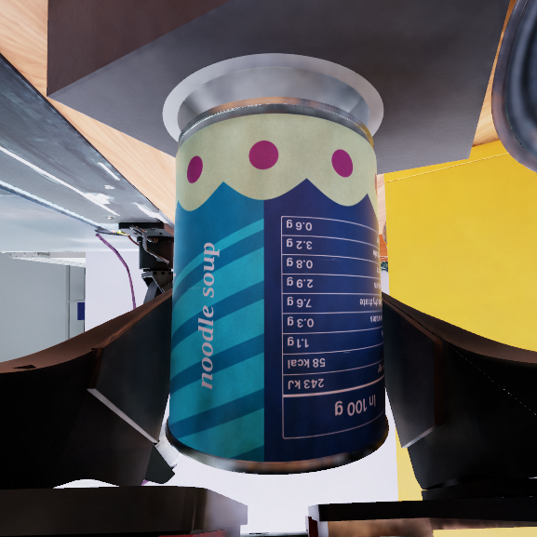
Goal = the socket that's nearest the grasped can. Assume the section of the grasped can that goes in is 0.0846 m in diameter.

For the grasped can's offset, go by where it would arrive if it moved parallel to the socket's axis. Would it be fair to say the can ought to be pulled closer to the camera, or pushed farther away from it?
pushed
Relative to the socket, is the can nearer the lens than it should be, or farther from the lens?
Nearer
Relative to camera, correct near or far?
Far
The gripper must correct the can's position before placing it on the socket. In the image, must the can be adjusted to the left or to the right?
To the left
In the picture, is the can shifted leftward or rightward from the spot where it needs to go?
It's shifted rightward.
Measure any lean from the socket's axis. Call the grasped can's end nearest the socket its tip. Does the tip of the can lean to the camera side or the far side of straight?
It leans to the far side, by 3°.
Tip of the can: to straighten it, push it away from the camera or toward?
Toward
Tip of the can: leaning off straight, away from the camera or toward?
Away
